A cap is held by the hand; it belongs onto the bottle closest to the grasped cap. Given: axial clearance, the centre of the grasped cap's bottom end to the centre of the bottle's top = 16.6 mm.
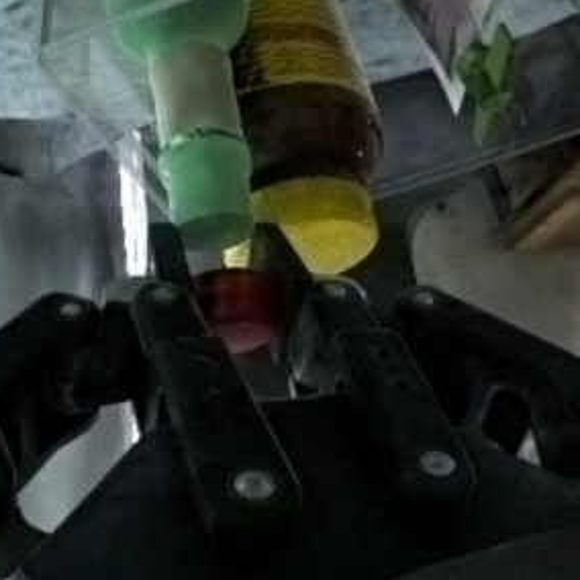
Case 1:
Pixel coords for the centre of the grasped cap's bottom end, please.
(221, 289)
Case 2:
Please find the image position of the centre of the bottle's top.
(214, 234)
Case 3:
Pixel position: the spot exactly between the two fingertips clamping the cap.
(209, 253)
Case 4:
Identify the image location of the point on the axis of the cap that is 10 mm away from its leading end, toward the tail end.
(225, 327)
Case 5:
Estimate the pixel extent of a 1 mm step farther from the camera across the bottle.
1.8
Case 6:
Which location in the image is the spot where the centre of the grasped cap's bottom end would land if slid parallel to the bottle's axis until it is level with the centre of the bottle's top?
(213, 230)
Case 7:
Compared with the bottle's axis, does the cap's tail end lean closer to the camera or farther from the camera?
closer
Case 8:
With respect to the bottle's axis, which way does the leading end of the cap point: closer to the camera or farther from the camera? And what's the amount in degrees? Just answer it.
3° farther
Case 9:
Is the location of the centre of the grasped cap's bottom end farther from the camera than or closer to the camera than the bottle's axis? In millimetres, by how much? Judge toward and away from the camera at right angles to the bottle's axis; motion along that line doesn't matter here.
2.1 mm closer
